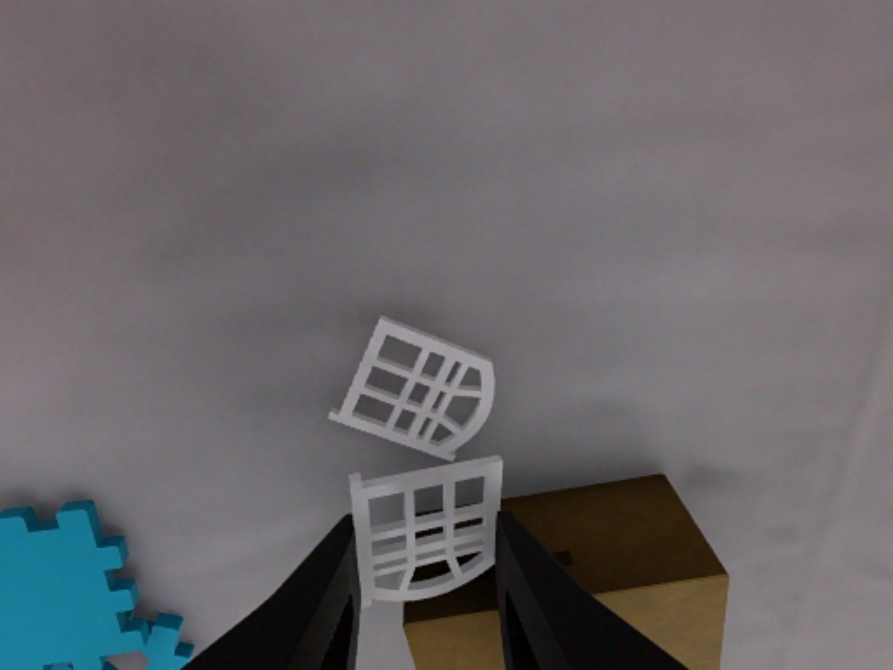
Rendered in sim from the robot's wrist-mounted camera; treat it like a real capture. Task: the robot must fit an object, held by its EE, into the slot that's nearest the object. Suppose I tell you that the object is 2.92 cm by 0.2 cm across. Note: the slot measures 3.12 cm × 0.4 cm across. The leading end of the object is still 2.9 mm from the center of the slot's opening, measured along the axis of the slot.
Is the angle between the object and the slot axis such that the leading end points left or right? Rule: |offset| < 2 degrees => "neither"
Left
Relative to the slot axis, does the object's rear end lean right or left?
Right
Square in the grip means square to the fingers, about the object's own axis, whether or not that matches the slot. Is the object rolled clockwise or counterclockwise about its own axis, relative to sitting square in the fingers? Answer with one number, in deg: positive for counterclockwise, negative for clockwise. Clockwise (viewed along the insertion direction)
15
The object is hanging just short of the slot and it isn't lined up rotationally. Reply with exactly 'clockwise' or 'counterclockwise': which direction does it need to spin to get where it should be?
clockwise
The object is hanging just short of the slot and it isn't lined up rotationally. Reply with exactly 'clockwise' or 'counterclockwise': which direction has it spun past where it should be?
counterclockwise
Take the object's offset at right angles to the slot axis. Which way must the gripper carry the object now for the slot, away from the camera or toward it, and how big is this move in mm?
Away from the camera, 4 mm.
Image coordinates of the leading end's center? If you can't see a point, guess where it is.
[430, 593]
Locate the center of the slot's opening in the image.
[503, 567]
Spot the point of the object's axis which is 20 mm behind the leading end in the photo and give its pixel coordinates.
[429, 522]
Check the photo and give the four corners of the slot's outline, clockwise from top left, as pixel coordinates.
[435, 571], [569, 549], [574, 564], [435, 586]
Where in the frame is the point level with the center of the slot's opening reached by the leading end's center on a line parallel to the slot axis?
[432, 602]
